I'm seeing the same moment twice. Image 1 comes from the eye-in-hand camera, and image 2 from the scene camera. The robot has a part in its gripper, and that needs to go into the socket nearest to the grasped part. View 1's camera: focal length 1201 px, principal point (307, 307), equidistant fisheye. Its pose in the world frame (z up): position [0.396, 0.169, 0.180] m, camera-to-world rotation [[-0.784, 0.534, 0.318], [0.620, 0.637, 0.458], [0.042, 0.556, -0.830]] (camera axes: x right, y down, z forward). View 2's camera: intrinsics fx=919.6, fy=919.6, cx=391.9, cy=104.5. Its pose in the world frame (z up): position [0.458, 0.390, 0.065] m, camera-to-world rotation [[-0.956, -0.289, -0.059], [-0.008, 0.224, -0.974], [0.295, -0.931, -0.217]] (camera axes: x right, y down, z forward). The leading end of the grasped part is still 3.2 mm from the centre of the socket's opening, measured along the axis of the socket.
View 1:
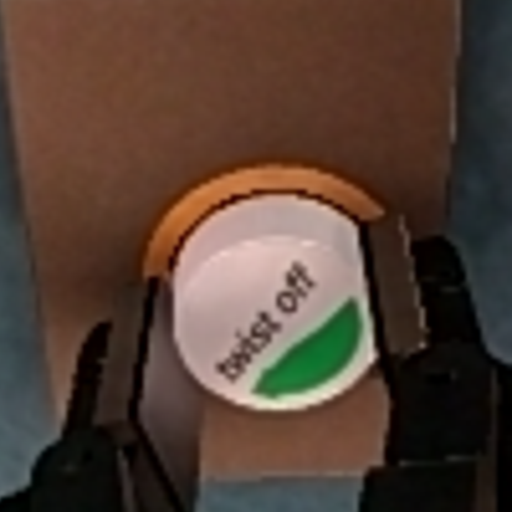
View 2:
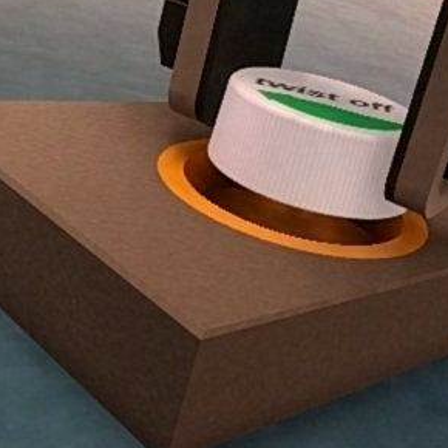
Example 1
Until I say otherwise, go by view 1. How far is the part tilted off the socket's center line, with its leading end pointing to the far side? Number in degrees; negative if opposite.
-0.5

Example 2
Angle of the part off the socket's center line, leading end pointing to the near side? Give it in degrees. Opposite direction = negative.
0.5

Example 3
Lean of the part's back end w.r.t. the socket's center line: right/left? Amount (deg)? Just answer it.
left, 0.5 degrees

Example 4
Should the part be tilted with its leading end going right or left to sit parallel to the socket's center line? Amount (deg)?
left, 0.5 degrees

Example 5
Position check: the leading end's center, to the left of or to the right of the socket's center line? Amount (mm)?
0 mm

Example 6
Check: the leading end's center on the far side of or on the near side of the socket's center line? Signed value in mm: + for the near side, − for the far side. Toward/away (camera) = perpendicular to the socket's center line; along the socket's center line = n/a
2

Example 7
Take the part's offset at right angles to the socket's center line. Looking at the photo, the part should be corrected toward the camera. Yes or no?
No
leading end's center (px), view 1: (277, 285)
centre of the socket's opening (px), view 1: (276, 285)
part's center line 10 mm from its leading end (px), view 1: (278, 321)
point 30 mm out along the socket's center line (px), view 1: (280, 399)
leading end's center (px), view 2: (311, 173)
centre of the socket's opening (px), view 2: (296, 192)
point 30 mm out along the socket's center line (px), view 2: (350, 10)
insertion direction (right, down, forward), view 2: [-0.29, 0.93, 0.22]
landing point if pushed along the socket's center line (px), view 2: (305, 192)
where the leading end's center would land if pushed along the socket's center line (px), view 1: (276, 274)
